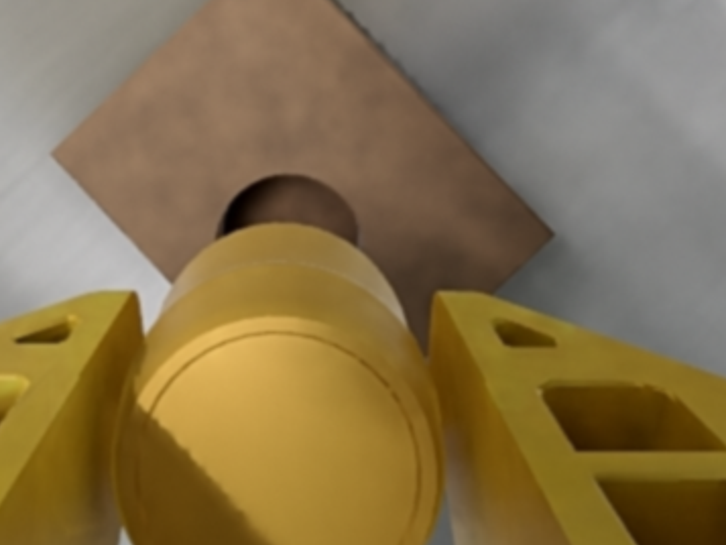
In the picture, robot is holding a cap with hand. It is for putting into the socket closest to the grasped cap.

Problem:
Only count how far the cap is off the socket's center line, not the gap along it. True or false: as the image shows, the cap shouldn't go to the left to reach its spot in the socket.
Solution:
False
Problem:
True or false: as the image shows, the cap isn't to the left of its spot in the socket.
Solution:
True
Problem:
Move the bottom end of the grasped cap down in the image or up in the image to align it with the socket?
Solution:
down
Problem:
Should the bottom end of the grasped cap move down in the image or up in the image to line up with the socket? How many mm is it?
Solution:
6.2 mm down
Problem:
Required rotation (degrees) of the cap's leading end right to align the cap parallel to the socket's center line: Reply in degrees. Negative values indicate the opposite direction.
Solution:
+1
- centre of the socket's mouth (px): [288, 248]
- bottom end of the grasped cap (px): [281, 346]
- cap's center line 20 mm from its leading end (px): [279, 411]
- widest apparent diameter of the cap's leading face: 251 px
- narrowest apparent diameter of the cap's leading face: 247 px
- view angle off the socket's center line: 12°
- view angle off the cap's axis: 19°
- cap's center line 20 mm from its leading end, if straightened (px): [275, 407]
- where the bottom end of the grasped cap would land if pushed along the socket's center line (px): [293, 223]
